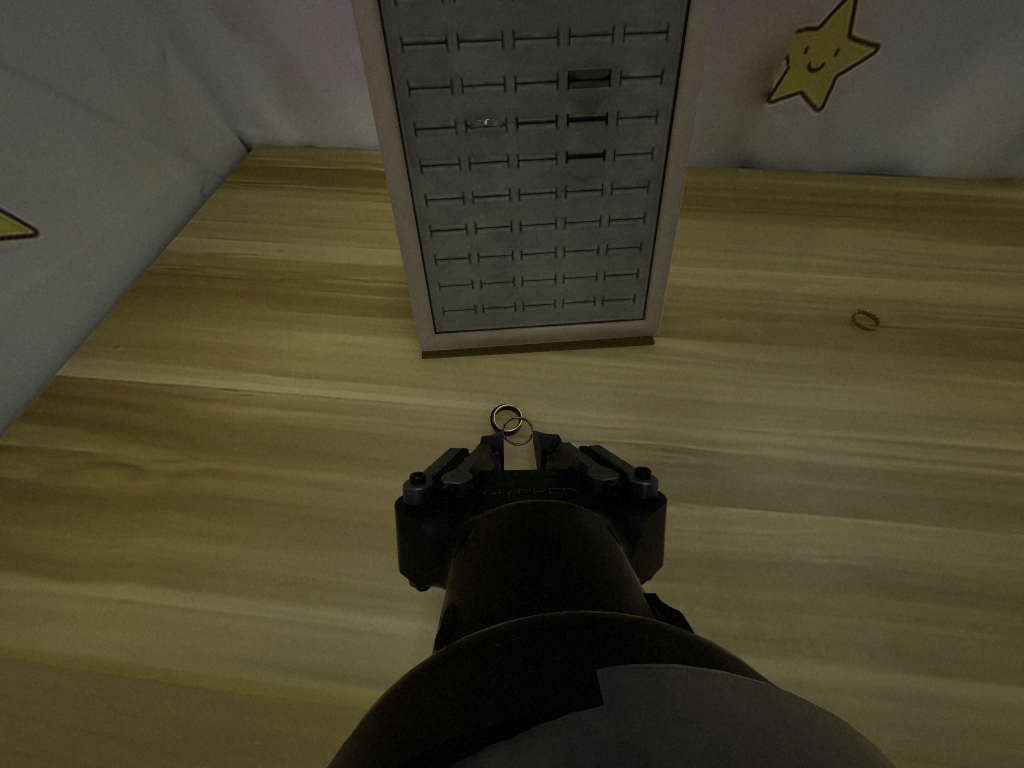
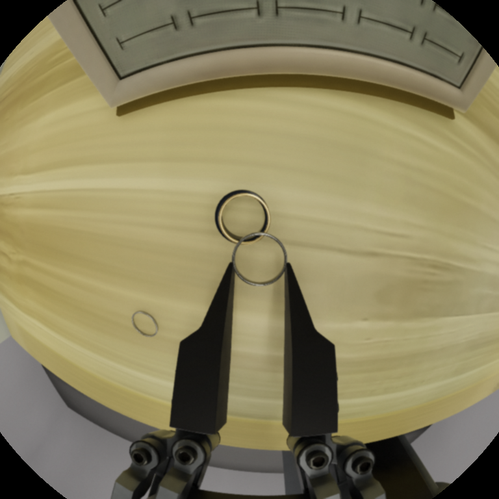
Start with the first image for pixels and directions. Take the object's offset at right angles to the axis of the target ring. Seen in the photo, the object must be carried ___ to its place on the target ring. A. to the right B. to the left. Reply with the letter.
B
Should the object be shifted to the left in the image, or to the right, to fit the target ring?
It should be shifted to the left.
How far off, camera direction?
14 mm too close to the camera.
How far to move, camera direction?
14 mm away from the camera.
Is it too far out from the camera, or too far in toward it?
Too far in toward the camera, 14 mm.
